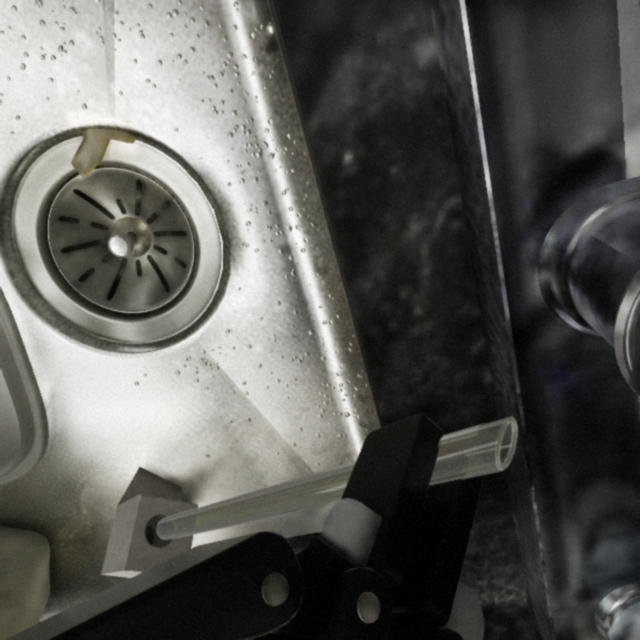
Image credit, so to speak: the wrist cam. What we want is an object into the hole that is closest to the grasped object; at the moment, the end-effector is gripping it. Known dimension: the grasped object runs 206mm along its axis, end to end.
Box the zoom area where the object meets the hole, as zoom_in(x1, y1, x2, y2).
zoom_in(100, 470, 200, 570)
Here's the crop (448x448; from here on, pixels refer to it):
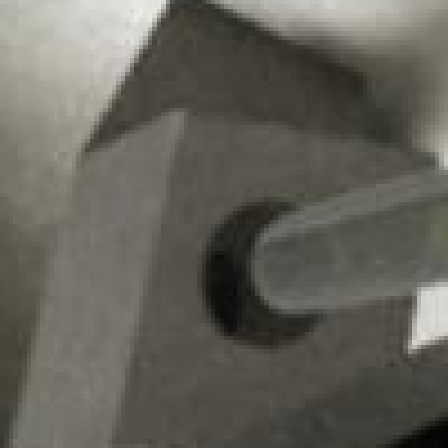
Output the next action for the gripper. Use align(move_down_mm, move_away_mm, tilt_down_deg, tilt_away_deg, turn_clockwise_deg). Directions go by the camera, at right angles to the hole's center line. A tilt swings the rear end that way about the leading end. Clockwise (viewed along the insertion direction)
align(0.2, 1.7, -1, 0, 0)
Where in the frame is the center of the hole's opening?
(269, 273)
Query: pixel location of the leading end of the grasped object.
(297, 263)
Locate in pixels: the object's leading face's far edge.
(342, 248)
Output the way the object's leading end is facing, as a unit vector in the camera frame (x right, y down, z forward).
[-0.56, 0.37, 0.74]
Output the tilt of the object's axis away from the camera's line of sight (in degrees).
20
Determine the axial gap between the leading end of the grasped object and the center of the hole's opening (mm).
14
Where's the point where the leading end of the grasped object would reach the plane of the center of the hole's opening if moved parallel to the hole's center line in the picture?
(253, 276)
